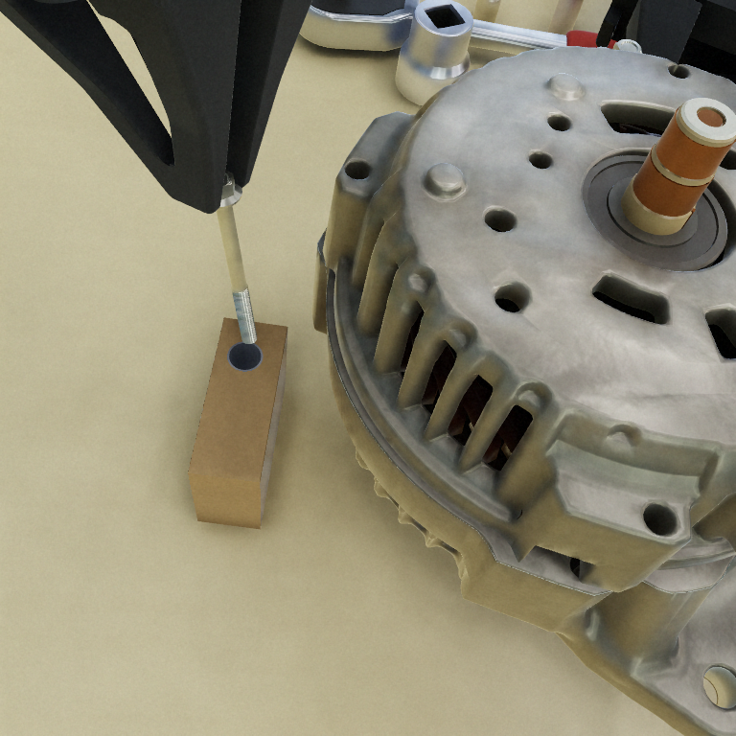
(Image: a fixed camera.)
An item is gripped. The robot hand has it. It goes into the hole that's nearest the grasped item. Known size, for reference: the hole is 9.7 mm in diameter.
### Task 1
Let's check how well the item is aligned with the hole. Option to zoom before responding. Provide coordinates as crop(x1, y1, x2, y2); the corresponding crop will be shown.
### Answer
crop(160, 280, 300, 420)
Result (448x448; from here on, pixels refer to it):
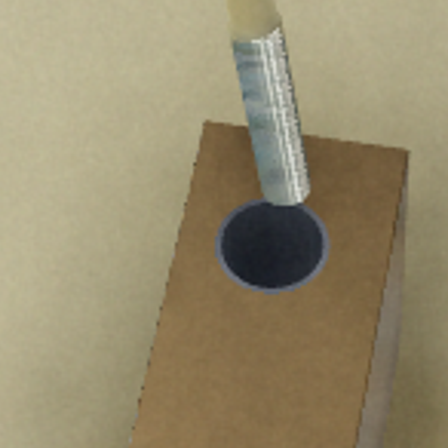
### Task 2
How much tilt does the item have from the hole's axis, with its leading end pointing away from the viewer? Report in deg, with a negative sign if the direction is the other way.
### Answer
-6
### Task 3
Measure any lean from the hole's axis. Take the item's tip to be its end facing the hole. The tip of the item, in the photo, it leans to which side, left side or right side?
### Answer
right
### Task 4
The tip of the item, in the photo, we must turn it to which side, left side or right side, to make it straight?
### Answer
left
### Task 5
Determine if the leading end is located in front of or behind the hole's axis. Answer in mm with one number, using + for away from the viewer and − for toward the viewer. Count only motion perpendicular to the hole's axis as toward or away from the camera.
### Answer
+5.2
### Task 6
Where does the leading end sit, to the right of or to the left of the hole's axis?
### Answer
right
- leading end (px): [287, 190]
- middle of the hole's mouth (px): [272, 244]
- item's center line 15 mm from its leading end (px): [267, 90]
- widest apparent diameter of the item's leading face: 50 px
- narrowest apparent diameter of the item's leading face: 38 px
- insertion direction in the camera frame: [-0.12, 0.51, 0.85]
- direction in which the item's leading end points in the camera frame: [0.00, 0.59, 0.81]
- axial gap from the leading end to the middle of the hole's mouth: 1.4 mm
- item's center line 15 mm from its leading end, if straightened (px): [285, 102]
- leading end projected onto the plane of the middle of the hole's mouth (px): [287, 198]
